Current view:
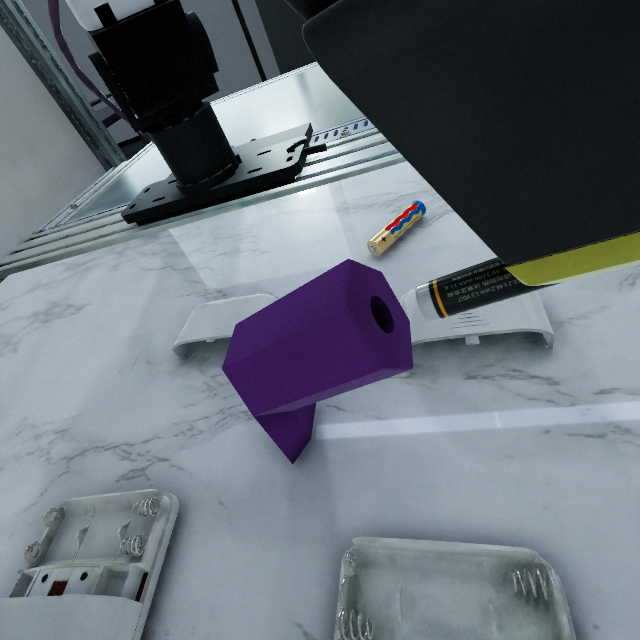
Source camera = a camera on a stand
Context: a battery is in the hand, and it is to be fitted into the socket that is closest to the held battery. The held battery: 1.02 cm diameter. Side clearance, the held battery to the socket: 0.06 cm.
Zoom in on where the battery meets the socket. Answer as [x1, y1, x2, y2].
[340, 200, 570, 430]
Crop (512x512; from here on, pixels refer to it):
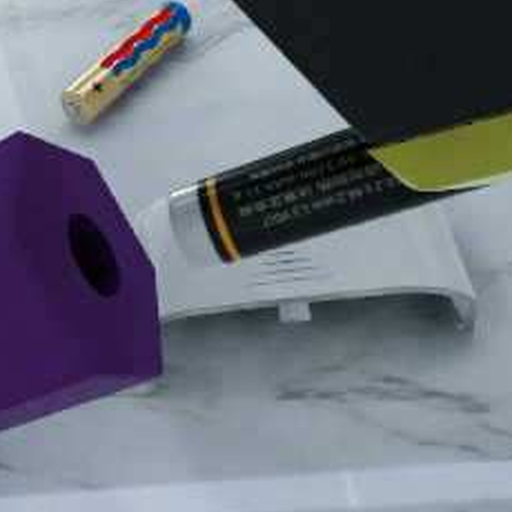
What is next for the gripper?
Swing the battery's back end 6° up in the image and 5° closer to the camera, pivoting on its leading end. Shift the battery 0.18 cm up in the image and 0.05 cm closer to the camera. Then push it straight in.
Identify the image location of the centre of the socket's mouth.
x=94, y=255
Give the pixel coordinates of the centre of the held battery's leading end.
x=181, y=232
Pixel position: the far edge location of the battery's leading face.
x=189, y=228
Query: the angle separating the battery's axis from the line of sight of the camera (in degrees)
77°
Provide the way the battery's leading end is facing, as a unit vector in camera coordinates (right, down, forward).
[-0.83, 0.29, 0.47]
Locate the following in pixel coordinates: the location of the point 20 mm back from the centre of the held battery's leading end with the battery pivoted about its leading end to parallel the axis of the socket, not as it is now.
x=354, y=156
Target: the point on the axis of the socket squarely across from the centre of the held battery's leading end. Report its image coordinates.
x=173, y=219
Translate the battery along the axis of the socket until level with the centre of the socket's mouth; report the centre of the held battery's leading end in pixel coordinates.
x=102, y=267
